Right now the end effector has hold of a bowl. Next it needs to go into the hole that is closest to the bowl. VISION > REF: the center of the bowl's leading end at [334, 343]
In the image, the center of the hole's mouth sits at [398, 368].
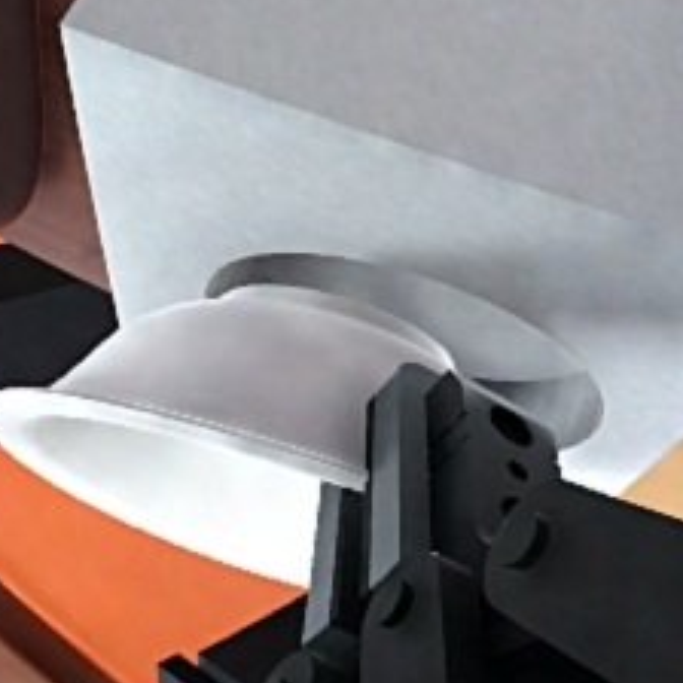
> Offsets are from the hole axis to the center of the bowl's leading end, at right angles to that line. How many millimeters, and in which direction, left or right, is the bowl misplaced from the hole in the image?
11.6 mm, left
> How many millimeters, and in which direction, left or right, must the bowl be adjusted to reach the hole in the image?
11.6 mm, right
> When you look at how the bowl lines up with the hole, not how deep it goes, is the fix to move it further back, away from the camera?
Yes
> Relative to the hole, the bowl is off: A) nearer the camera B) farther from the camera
A
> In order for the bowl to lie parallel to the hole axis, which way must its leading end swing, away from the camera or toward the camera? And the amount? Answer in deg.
away, 2°
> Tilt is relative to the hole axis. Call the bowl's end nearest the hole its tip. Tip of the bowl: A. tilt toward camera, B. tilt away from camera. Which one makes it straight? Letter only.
B
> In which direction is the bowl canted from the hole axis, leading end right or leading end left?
left
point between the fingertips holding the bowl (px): [431, 465]
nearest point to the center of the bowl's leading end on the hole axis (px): [392, 384]
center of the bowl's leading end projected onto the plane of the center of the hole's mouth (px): [340, 328]
